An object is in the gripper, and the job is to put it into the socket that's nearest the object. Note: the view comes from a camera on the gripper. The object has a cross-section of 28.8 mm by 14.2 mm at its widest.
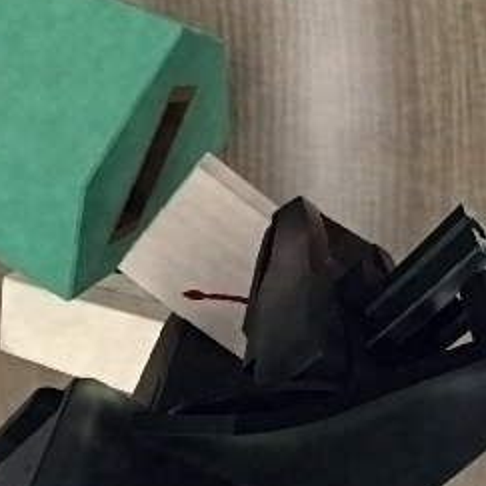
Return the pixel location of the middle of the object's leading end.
(162, 209)
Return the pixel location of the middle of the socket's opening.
(153, 164)
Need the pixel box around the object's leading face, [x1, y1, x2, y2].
[115, 150, 207, 268]
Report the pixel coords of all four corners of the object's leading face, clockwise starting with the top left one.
(207, 150), (198, 165), (115, 268), (131, 245)
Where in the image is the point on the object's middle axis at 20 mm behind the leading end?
(236, 266)
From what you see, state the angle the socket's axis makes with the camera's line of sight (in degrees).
75 degrees
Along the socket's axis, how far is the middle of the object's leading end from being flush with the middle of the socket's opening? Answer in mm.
6 mm
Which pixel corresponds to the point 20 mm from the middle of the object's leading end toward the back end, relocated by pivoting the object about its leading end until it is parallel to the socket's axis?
(247, 251)
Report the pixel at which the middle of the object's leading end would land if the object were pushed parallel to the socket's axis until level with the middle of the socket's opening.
(137, 196)
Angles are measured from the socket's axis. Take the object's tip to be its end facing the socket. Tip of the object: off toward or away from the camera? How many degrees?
Toward, 13°
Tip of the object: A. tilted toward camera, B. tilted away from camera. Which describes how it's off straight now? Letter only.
A
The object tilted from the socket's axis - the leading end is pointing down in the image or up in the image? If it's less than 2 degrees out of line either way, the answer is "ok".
up
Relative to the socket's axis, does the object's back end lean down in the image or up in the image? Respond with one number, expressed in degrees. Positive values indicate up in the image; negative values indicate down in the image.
-11
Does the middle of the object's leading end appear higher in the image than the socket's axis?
no
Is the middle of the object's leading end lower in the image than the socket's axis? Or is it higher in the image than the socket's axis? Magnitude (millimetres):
lower, 8 mm
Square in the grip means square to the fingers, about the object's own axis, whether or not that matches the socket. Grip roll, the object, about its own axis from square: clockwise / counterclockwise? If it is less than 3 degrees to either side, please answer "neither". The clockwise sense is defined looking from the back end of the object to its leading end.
clockwise
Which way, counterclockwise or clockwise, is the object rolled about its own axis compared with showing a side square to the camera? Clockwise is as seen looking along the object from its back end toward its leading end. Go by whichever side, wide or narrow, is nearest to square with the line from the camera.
counterclockwise
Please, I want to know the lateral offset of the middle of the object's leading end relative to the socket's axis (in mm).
8 mm
